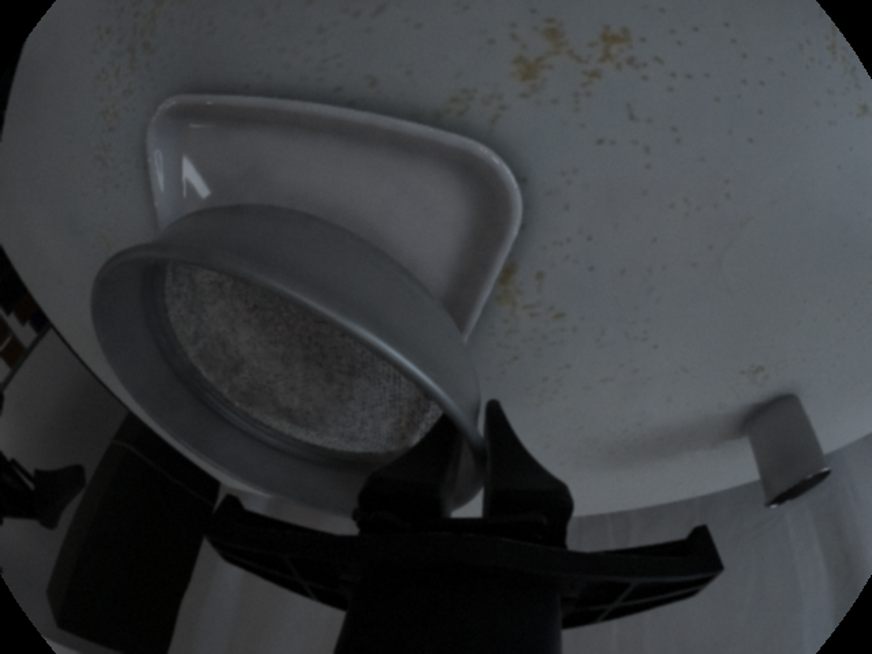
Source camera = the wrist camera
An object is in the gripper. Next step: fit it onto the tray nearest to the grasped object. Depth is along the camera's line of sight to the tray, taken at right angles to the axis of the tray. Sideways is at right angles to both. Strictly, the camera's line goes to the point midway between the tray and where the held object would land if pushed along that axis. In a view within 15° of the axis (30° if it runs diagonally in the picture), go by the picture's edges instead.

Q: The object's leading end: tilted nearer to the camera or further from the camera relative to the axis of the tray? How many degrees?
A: 1 degree further

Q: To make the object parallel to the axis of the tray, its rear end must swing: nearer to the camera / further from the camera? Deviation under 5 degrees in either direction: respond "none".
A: none

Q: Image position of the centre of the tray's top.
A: (293, 331)

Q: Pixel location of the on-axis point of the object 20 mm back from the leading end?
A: (281, 397)

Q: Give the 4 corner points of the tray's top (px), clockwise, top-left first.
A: (141, 96), (548, 167), (407, 461), (213, 393)

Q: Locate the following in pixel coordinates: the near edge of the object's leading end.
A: (377, 244)

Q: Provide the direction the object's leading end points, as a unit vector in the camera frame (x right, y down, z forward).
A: [0.14, -0.67, 0.73]

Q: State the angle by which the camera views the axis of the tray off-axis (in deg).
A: 54

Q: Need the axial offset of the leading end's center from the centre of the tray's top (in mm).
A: 25

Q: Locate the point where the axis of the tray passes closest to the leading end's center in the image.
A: (274, 362)

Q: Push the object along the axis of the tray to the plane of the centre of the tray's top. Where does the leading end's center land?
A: (312, 336)
